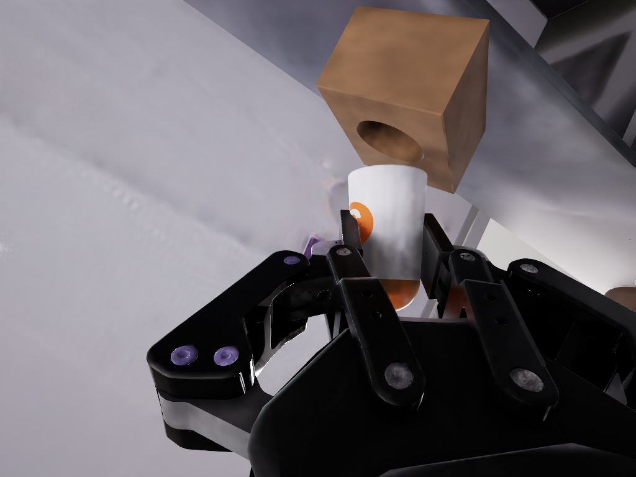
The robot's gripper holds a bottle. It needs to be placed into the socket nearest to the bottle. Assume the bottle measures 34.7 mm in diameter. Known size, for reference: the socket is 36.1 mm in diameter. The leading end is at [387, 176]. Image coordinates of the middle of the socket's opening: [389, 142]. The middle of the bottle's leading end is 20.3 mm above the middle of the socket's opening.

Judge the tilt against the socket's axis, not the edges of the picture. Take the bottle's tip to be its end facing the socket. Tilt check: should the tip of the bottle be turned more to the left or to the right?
right
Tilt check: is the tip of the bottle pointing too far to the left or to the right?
left
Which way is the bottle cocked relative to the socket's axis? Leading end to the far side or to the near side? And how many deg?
Far side, 1°
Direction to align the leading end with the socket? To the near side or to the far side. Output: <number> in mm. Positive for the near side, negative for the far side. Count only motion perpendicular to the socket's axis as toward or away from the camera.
-15
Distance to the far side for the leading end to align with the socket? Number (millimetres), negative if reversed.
+15
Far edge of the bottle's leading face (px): [381, 186]
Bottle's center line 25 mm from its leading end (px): [386, 231]
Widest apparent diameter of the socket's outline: 74 px
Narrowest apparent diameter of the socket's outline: 29 px
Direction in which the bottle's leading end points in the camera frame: [0.04, -0.99, 0.12]
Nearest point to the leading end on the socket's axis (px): [371, 178]
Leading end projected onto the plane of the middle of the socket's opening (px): [406, 136]
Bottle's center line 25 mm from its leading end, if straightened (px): [362, 225]
